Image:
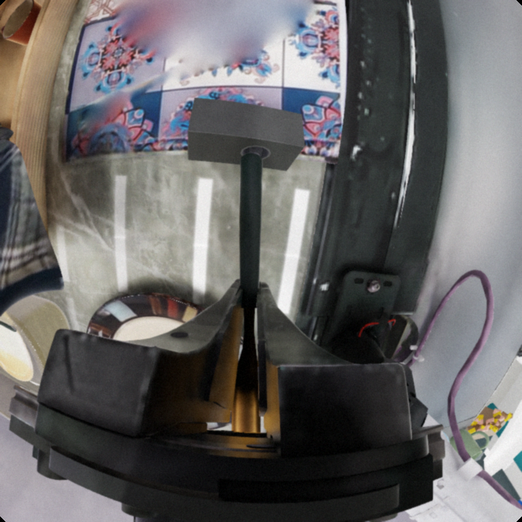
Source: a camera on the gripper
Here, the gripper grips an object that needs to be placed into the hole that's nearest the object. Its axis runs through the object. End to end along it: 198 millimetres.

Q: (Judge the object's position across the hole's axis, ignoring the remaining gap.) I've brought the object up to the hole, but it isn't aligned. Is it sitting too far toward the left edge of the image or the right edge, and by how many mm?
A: The left edge, 2.5 mm
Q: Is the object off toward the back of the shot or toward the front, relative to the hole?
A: Toward the front
